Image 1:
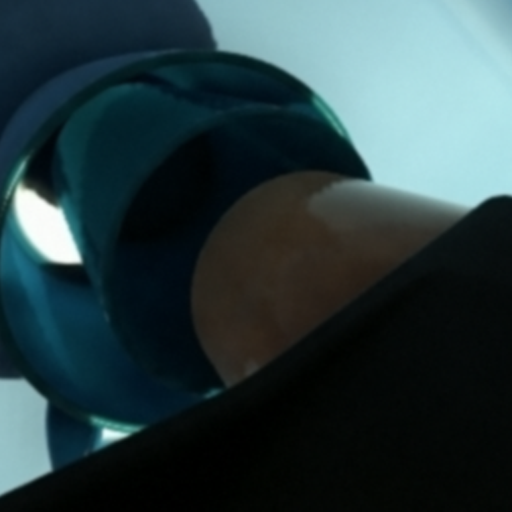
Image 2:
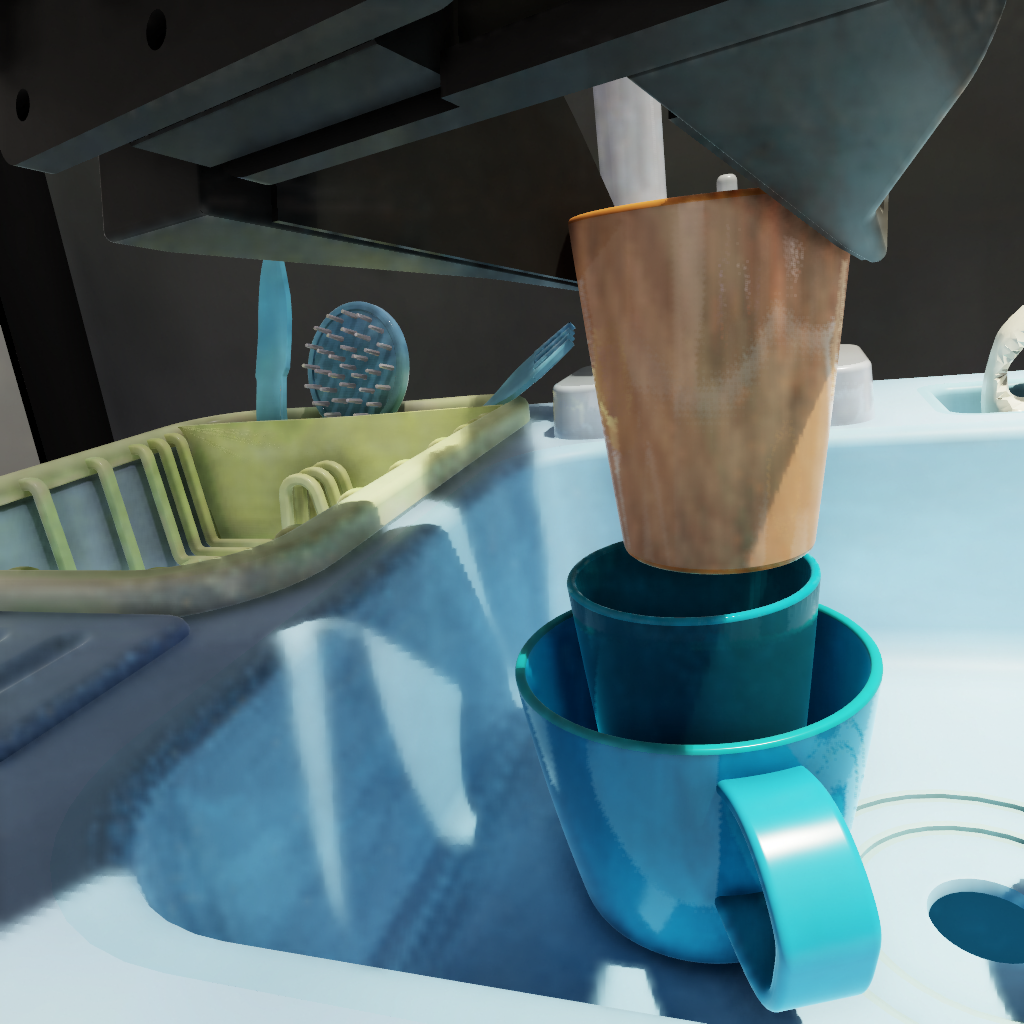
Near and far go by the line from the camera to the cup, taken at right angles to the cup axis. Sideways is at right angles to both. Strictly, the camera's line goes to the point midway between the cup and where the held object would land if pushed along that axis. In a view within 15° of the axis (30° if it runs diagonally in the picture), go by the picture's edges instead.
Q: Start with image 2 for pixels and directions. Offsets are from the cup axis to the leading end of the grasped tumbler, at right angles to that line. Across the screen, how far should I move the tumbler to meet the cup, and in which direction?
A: 4.7 mm to the left
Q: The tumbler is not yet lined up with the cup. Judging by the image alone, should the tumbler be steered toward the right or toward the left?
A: Toward the left
